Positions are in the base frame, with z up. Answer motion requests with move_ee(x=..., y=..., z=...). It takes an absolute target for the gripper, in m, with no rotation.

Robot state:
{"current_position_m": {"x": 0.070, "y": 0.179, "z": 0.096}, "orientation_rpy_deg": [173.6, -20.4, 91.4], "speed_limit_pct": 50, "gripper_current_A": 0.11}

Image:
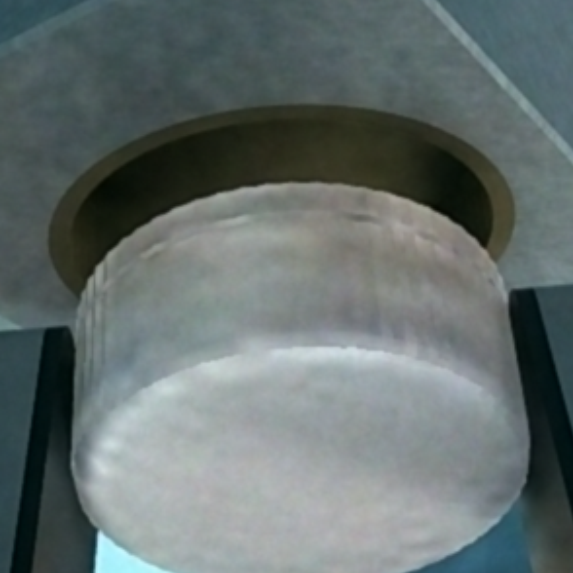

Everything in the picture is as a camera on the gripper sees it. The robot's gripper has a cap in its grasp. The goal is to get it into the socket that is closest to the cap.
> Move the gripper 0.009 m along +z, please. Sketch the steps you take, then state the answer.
Now at {"x": 0.070, "y": 0.179, "z": 0.096}
Move by {"x": 0.000, "y": 0.000, "z": 0.009}
x: 0.070 + 0.000 = 0.070
y: 0.179 + 0.000 = 0.179
z: 0.096 + 0.009 = 0.105
Answer: move_ee(x=0.070, y=0.179, z=0.105)

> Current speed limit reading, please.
50%
